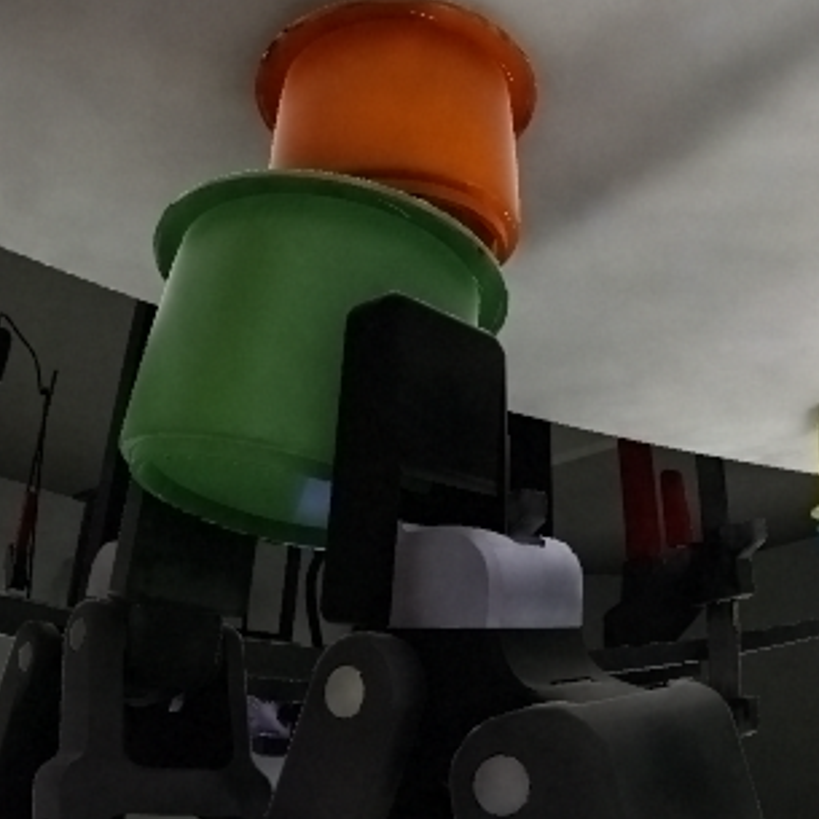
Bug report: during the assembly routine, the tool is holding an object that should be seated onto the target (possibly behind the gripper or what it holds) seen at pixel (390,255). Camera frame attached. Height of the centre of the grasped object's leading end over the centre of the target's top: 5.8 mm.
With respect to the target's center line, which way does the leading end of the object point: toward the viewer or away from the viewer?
away

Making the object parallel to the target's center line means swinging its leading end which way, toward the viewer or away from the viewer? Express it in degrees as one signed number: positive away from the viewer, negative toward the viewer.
-5

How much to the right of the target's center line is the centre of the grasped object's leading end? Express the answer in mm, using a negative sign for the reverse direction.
-9.3

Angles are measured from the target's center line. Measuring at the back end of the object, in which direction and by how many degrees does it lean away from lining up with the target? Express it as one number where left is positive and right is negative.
+7°
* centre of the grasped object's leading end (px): (328, 282)
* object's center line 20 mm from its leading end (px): (300, 399)
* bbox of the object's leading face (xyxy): [158, 163, 508, 365]
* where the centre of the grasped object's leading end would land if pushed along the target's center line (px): (331, 249)
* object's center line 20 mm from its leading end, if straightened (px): (317, 405)
